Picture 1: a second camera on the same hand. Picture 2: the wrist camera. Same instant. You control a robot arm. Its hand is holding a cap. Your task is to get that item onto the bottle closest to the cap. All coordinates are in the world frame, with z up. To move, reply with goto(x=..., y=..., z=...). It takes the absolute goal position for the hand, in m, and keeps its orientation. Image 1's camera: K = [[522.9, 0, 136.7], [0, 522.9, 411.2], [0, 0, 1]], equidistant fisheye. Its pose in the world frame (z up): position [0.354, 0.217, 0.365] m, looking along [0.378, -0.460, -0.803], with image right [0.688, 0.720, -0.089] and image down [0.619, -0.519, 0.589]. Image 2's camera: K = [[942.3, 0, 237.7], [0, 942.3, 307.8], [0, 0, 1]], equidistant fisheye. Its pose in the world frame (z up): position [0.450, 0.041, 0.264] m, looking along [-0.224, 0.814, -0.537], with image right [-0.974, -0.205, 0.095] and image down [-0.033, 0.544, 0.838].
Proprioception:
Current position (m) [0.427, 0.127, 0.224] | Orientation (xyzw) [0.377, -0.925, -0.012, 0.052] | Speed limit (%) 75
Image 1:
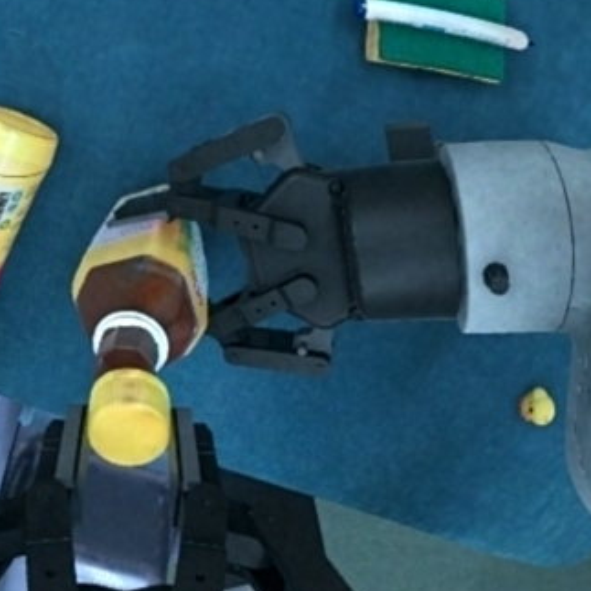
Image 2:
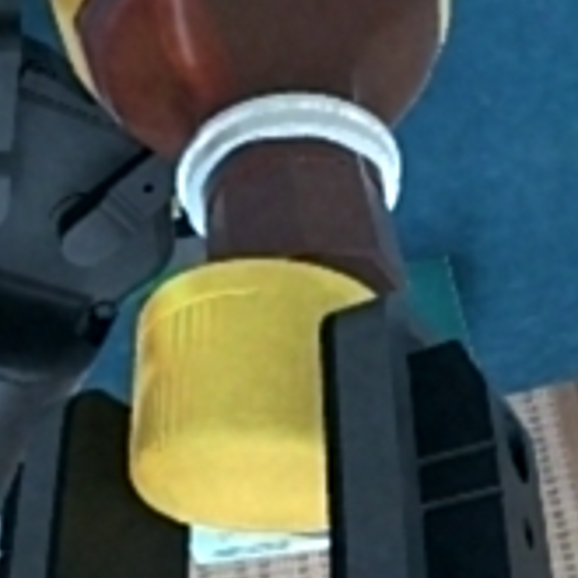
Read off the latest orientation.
[0.377, -0.925, -0.012, 0.052]

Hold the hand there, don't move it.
goto(x=0.427, y=0.127, z=0.224)

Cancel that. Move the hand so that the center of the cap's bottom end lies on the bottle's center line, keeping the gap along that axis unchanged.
goto(x=0.420, y=0.131, z=0.224)
